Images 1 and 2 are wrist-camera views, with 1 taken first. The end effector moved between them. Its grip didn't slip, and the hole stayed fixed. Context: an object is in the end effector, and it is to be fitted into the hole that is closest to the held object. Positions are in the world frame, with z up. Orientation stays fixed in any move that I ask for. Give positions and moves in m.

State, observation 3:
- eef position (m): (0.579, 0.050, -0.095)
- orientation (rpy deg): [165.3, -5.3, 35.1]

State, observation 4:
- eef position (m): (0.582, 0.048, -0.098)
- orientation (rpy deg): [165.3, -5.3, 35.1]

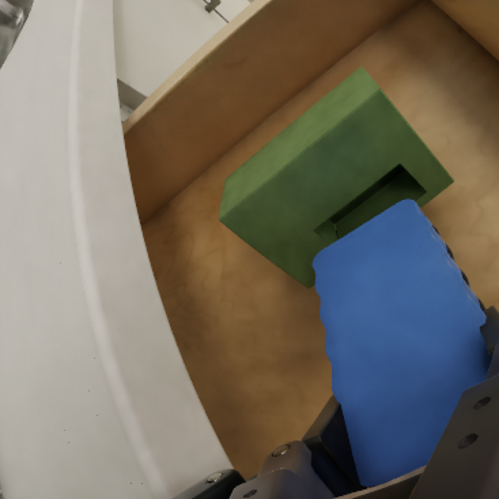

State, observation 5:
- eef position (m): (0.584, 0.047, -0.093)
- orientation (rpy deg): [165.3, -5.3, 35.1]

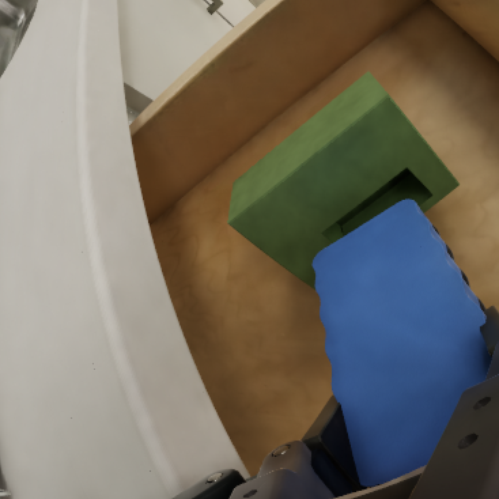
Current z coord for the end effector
-0.093 m
